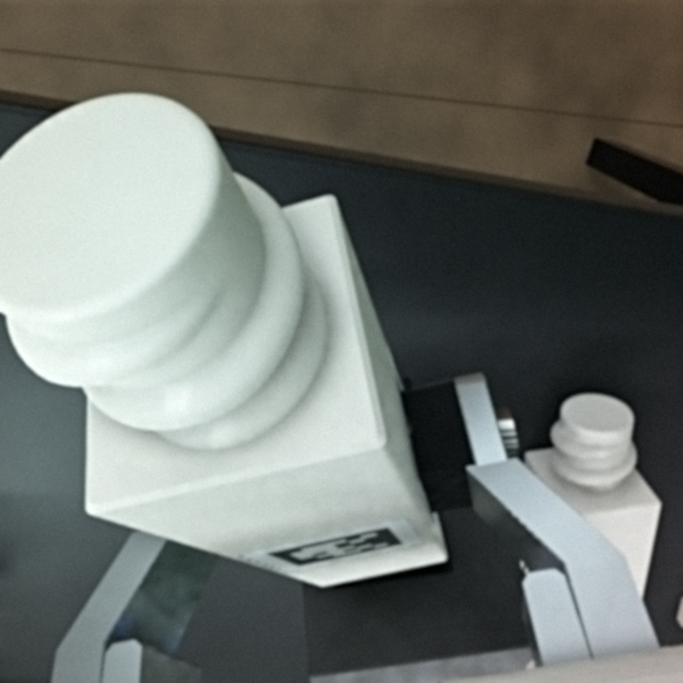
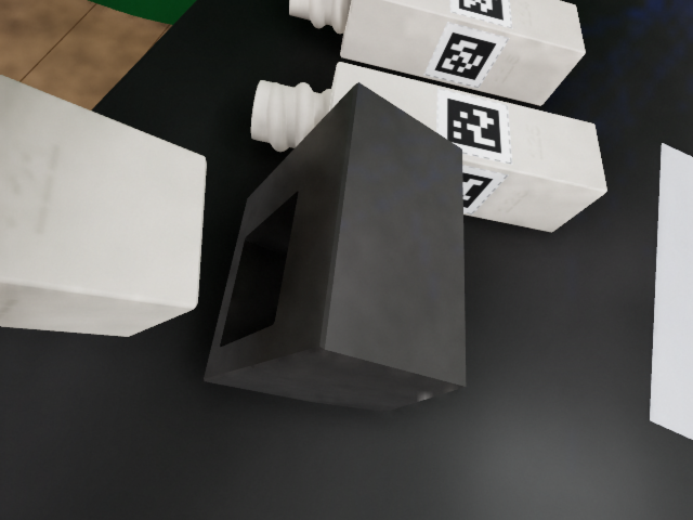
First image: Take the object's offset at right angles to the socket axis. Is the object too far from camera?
No

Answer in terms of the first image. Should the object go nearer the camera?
No

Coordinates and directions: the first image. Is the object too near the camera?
Yes

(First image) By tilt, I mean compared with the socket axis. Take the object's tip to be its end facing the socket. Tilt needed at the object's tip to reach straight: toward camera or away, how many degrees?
Toward, 13°

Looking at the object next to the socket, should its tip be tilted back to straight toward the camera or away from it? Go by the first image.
Its tip should be tilted back toward the camera.

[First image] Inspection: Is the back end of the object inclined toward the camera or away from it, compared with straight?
The back end is inclined 13° toward the camera.

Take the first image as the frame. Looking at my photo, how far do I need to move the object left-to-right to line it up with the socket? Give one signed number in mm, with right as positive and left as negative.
+3 mm

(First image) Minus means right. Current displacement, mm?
3 mm

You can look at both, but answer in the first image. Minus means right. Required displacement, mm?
-3 mm

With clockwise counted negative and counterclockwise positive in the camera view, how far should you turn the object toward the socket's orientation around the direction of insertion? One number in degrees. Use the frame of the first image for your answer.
-2°

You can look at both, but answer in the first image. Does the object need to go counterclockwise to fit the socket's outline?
No

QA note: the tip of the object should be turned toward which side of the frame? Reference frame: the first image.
Left
